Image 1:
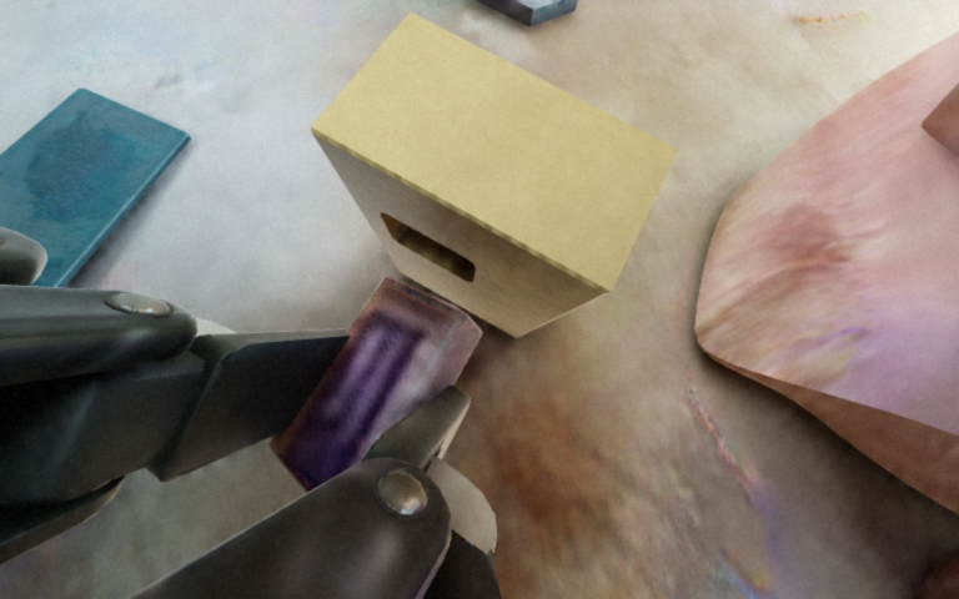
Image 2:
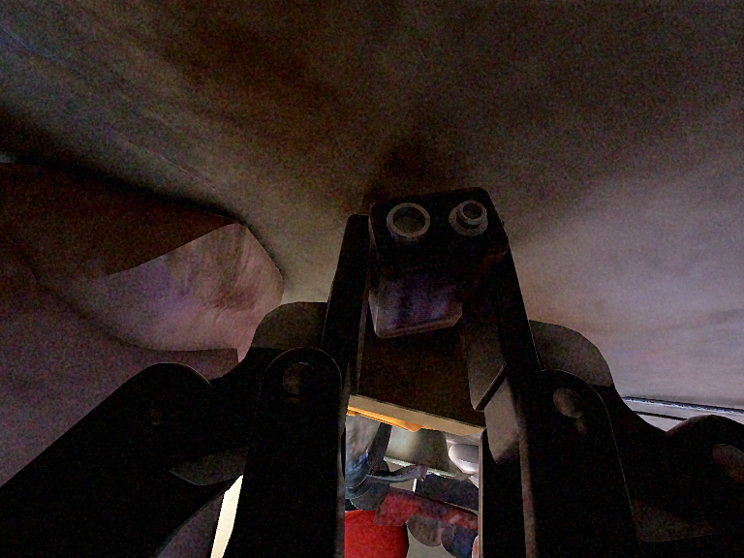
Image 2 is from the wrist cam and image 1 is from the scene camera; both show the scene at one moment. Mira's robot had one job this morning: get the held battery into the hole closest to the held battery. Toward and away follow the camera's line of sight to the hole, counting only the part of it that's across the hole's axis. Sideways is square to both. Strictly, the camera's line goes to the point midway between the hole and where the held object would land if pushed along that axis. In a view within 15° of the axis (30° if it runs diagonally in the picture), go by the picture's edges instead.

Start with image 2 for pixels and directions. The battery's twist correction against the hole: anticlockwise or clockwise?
The twist correction is clockwise.

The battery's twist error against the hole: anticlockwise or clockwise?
The twist error is anticlockwise.

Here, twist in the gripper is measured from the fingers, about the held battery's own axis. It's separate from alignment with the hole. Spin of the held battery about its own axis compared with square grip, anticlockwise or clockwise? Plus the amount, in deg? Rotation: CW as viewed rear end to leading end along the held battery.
16 degrees anticlockwise
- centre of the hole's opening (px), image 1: (429, 250)
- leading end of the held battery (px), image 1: (435, 303)
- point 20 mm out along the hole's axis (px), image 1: (387, 314)
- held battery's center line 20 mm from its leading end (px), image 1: (391, 374)
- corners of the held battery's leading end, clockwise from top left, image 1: (381, 271), (464, 309), (486, 334), (414, 299)
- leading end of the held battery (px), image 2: (411, 308)
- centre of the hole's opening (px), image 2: (432, 326)
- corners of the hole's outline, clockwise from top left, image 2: (399, 294), (474, 312), (469, 361), (388, 342)
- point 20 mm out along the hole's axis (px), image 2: (444, 303)
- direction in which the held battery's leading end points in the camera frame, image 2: [-0.01, 0.45, 0.89]
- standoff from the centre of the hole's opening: 12 mm
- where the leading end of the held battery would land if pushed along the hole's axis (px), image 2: (407, 321)
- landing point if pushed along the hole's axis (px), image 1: (458, 266)

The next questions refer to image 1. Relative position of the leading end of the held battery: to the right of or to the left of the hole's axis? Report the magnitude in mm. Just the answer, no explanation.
8 mm right

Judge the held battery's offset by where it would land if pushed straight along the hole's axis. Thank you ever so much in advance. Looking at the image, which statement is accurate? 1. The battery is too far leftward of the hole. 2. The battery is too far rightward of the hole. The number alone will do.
2
